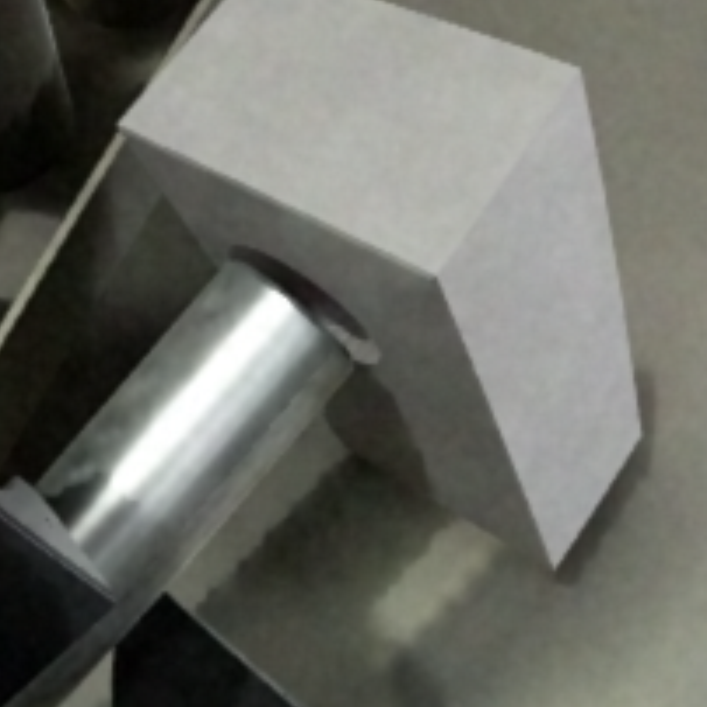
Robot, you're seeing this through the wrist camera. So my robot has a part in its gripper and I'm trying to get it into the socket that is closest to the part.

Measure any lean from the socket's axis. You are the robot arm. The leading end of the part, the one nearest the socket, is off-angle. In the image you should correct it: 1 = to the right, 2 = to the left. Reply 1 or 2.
2

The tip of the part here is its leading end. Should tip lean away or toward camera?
away

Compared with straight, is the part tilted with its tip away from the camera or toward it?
It's tilted with its tip toward the camera.

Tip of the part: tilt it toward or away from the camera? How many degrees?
Away, 8°
